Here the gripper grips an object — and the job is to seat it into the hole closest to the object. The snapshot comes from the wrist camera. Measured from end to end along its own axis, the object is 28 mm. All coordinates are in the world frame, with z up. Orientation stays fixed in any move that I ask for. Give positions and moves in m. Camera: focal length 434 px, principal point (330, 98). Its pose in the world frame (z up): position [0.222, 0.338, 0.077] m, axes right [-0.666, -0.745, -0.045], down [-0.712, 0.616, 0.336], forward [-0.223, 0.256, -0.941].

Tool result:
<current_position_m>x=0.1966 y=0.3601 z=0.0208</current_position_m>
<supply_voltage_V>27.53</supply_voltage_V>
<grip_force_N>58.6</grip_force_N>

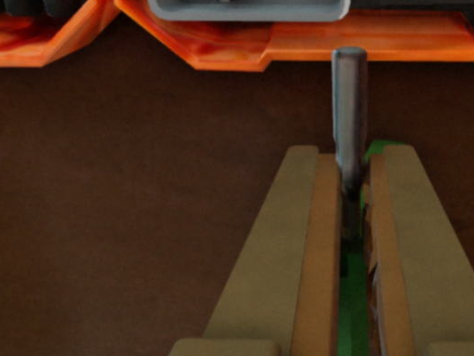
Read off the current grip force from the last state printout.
58.6 N
